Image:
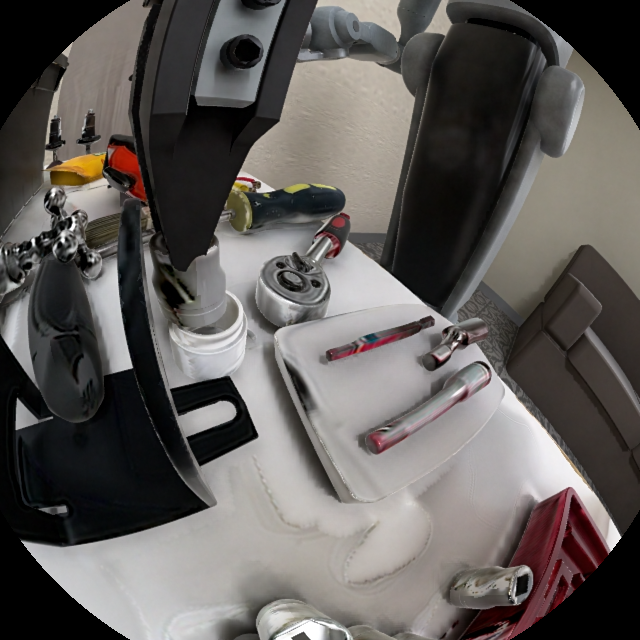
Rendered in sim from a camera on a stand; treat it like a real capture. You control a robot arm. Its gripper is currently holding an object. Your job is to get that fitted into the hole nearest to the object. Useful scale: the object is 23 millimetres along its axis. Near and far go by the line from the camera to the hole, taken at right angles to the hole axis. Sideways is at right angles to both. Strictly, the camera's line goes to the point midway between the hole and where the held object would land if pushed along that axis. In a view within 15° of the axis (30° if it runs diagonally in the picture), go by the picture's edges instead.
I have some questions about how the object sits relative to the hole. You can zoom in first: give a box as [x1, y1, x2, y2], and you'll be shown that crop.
[80, 250, 240, 410]
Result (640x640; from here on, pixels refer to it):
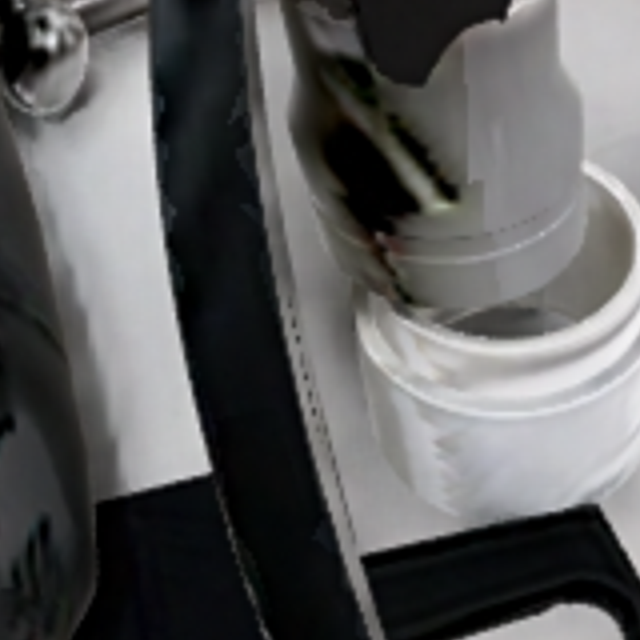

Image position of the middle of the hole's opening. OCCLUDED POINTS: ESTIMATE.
x=507, y=236

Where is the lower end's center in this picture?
x=451, y=223

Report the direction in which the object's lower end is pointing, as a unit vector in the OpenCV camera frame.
[-0.25, 0.70, 0.67]

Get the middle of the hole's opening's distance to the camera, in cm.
8.2 cm

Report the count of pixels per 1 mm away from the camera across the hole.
8.6

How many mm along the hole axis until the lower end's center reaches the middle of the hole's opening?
2.7 mm

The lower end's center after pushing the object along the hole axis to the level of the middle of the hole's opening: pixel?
x=452, y=250

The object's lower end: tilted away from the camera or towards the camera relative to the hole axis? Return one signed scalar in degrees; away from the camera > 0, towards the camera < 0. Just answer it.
1

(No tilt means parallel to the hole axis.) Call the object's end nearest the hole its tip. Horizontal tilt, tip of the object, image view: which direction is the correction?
Left

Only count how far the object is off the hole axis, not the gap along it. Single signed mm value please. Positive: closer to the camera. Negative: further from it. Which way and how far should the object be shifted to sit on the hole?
-1.6
